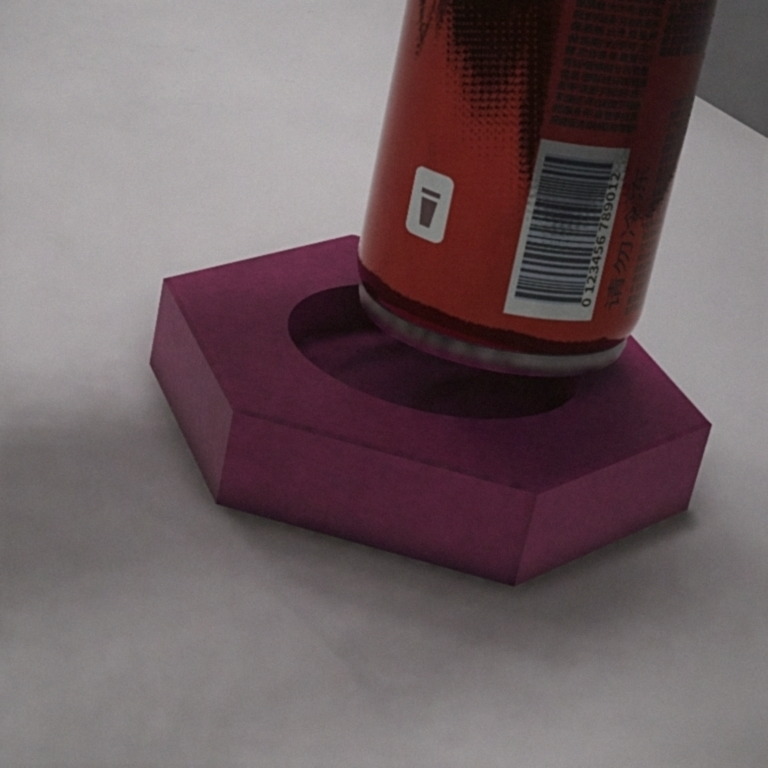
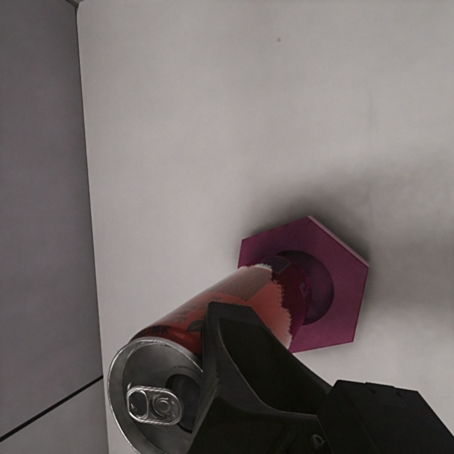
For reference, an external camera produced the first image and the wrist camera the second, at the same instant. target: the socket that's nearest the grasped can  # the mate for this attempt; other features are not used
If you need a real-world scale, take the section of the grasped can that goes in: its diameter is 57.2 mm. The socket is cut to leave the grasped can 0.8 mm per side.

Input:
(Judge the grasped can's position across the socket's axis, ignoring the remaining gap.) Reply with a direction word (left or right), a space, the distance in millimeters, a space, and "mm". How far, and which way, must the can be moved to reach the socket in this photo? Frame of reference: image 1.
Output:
left 9.6 mm
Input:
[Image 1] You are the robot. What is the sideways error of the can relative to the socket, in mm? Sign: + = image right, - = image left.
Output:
+9.6 mm
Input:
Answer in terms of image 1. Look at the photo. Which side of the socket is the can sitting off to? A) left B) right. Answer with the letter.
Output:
B
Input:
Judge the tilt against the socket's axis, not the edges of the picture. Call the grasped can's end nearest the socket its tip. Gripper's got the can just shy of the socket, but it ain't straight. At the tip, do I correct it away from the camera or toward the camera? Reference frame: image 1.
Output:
Away
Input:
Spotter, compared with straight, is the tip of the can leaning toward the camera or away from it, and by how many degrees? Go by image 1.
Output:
Toward the camera, 4.4°
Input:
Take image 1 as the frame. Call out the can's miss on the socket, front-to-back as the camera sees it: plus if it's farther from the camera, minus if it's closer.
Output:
+7.2 mm
